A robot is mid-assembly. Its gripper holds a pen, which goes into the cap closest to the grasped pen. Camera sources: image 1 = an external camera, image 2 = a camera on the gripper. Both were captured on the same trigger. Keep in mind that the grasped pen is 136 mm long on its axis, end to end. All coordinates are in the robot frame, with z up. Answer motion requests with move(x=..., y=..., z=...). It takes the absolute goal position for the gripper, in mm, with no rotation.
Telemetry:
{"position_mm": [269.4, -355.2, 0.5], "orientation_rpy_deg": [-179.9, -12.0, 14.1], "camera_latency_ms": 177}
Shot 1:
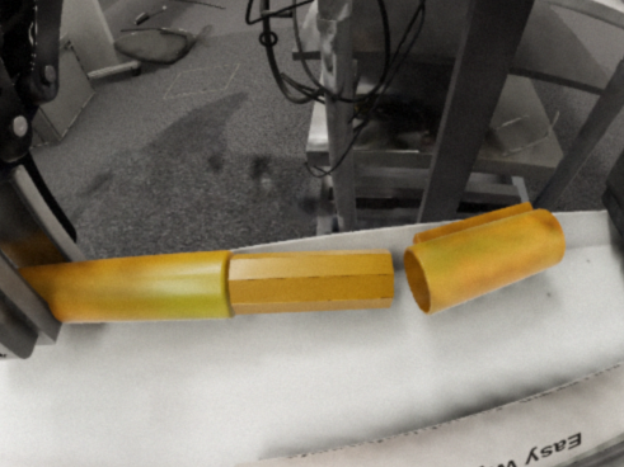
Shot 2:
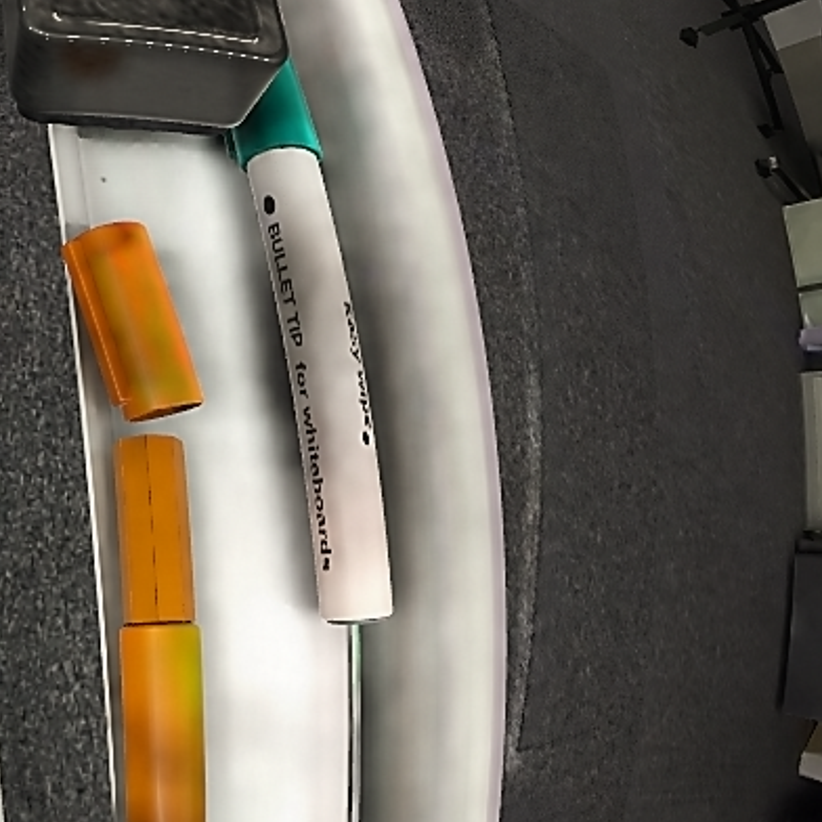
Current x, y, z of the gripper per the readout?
[269.4, -355.2, 0.5]
